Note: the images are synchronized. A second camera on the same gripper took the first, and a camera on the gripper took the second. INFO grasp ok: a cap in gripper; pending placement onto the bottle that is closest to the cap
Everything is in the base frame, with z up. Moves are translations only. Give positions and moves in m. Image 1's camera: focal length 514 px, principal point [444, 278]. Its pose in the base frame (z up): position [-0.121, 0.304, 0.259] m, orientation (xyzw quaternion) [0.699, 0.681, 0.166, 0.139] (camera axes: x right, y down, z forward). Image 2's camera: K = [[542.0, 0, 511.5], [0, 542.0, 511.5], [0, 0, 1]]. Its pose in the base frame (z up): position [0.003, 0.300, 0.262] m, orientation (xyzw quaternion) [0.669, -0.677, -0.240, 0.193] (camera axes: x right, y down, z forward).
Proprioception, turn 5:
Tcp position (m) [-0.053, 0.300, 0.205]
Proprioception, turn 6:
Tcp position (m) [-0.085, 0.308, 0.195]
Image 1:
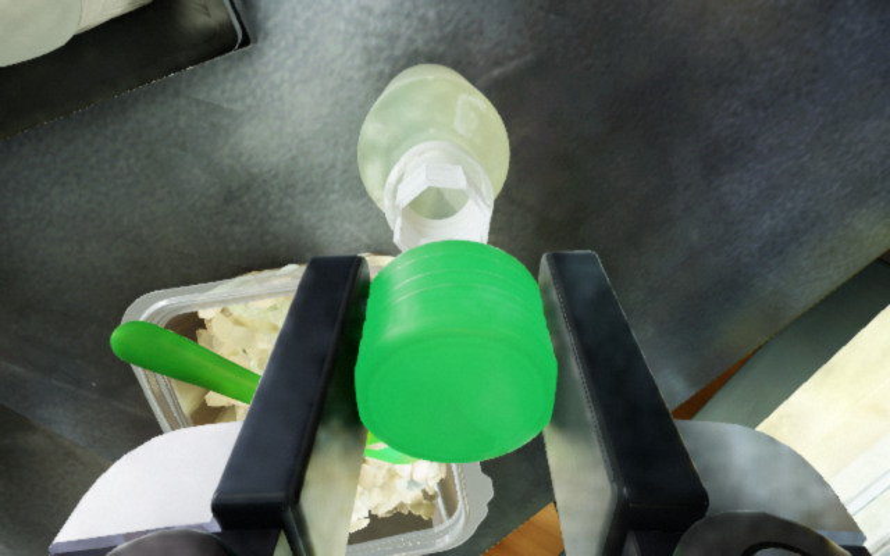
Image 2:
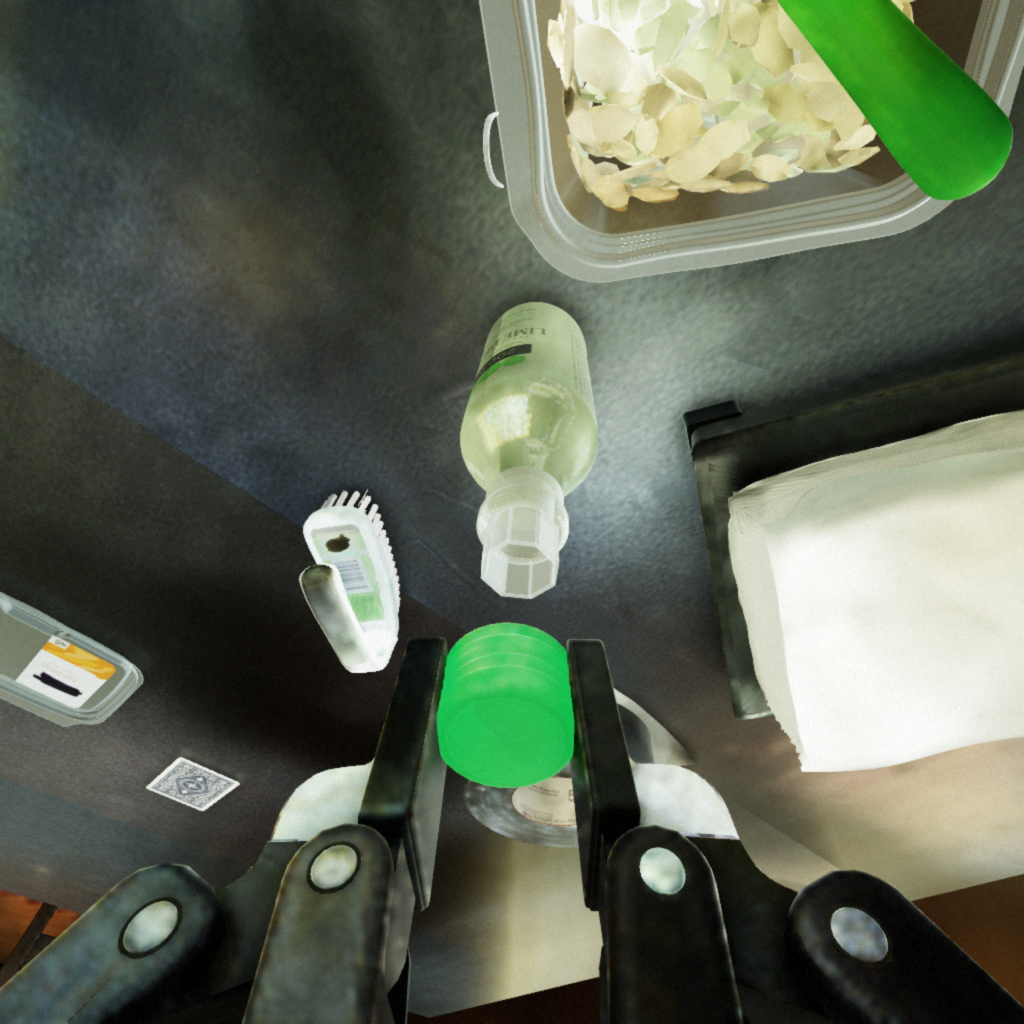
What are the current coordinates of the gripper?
[-0.085, 0.308, 0.195]

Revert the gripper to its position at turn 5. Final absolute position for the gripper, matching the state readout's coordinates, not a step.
[-0.053, 0.300, 0.205]

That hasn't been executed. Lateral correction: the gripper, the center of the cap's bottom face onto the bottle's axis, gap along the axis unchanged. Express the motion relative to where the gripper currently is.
[-0.002, 0.000, 0.000]

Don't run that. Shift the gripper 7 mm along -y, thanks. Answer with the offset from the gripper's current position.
[0.000, -0.007, 0.000]
